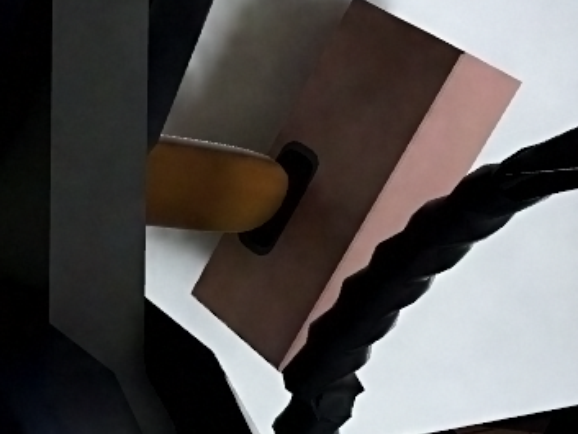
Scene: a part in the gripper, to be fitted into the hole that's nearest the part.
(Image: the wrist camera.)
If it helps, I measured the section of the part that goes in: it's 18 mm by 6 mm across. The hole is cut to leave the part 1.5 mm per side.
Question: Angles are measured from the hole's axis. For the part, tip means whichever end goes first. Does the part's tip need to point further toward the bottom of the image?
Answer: Yes

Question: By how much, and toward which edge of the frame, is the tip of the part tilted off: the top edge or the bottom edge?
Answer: 5° toward the top edge

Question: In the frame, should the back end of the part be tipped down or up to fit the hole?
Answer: up

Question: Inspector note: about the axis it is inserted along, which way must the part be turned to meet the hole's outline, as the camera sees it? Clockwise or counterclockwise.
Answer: counterclockwise

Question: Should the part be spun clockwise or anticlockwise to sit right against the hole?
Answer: anticlockwise
